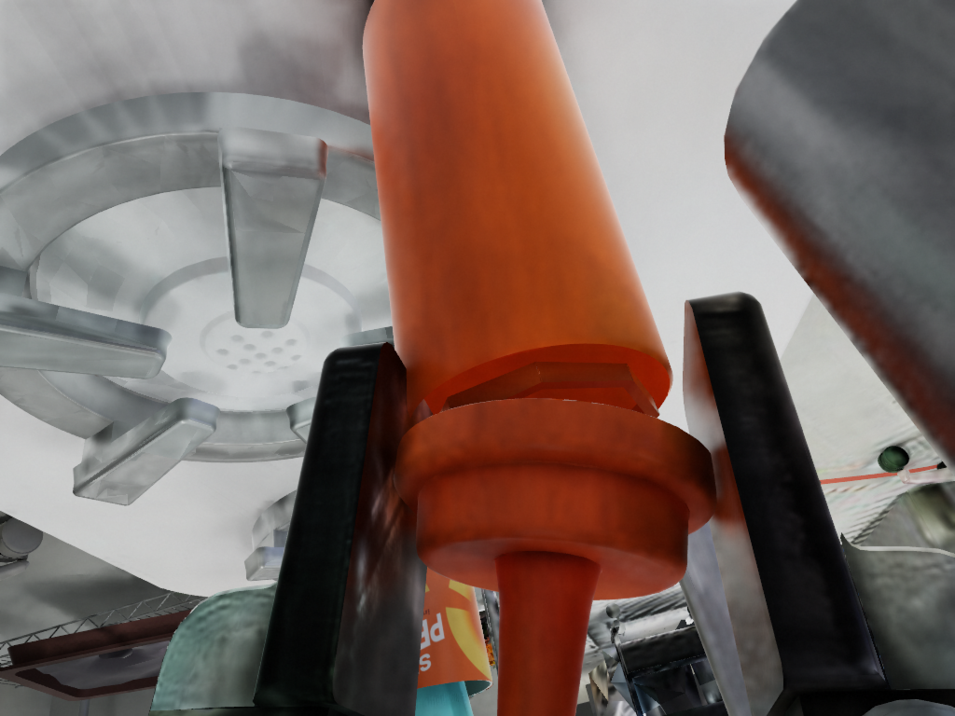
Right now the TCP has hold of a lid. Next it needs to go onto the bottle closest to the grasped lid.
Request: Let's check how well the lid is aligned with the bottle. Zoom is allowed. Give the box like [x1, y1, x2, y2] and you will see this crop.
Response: [290, 146, 860, 716]
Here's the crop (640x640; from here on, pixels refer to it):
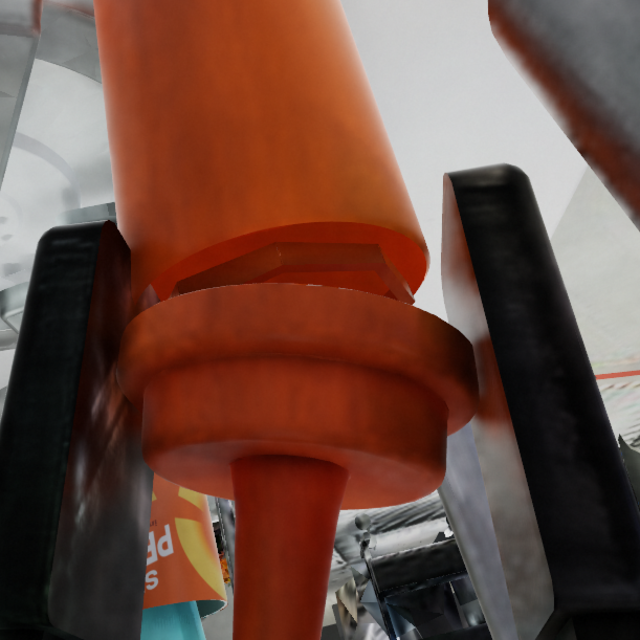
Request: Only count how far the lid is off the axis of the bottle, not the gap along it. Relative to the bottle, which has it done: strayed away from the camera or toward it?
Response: toward
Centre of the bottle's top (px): (286, 333)
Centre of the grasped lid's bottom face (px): (293, 358)
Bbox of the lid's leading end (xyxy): [121, 273, 475, 415]
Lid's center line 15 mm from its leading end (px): (292, 512)
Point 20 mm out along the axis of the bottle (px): (339, 514)
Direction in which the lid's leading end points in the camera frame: [0.07, -0.84, 0.53]
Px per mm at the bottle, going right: 8.9
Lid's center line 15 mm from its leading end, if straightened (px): (337, 507)
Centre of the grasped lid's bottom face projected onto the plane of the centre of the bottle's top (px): (279, 310)
